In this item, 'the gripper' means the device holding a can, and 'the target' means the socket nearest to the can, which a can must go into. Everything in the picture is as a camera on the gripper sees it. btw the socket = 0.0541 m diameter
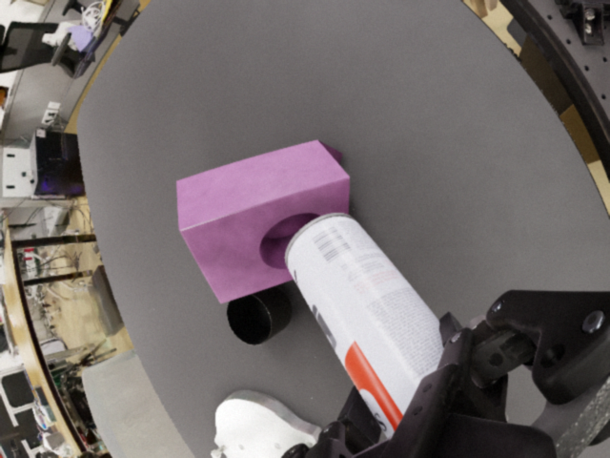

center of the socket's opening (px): [297, 243]
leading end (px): [322, 245]
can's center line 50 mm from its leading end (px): [364, 306]
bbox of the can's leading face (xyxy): [284, 212, 357, 274]
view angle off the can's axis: 54°
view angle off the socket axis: 50°
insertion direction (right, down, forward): [-0.35, -0.66, 0.66]
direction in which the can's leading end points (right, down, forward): [-0.42, -0.63, 0.65]
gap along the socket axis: 19 mm
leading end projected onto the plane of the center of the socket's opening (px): [311, 226]
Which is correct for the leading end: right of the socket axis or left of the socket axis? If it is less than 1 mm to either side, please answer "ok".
right
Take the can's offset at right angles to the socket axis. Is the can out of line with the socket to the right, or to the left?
right
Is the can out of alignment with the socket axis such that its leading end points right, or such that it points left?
left
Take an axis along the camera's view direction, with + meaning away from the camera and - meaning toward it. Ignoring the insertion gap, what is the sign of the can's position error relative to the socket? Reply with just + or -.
-
